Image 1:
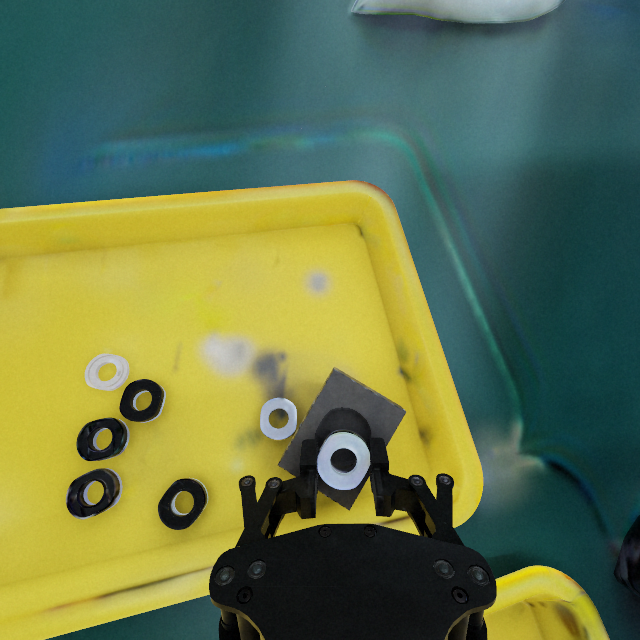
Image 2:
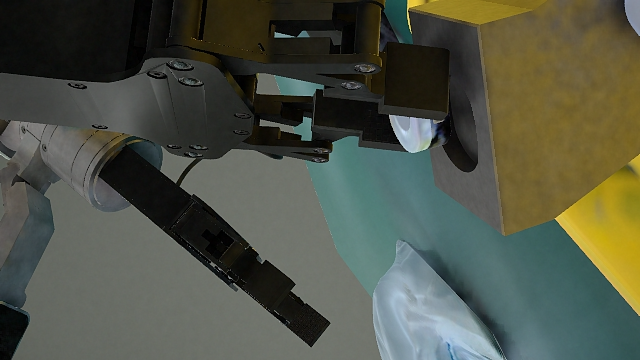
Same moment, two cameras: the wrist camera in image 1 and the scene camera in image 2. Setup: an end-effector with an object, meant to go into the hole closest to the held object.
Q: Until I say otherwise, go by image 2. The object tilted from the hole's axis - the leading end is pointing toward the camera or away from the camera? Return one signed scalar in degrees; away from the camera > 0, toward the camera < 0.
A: -1

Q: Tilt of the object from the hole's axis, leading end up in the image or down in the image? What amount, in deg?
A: 0°

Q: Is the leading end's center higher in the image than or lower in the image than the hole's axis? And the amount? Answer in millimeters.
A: 8 mm higher

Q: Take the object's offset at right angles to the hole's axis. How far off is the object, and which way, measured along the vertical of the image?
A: 8 mm toward the top

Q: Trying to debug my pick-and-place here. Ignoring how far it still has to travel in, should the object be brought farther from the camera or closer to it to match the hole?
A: Closer

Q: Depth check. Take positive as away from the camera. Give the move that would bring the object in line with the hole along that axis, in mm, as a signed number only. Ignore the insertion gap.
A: -2

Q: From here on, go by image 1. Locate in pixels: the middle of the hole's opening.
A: (342, 436)

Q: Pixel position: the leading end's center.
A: (343, 455)

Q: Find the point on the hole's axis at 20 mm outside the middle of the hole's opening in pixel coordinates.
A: (343, 448)

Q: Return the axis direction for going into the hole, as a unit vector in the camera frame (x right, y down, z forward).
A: [0.05, 0.06, 1.00]

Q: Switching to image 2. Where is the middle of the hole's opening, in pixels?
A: (453, 122)

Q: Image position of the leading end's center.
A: (431, 99)

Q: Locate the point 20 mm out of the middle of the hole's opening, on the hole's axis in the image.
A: (391, 141)

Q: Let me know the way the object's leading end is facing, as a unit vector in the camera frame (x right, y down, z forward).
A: [0.94, -0.28, 0.19]

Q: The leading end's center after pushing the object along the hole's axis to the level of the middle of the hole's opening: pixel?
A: (444, 96)

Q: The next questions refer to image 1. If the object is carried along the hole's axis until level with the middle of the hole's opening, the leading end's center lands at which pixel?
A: (343, 452)

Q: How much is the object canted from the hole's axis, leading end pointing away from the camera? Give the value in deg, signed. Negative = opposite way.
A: -1
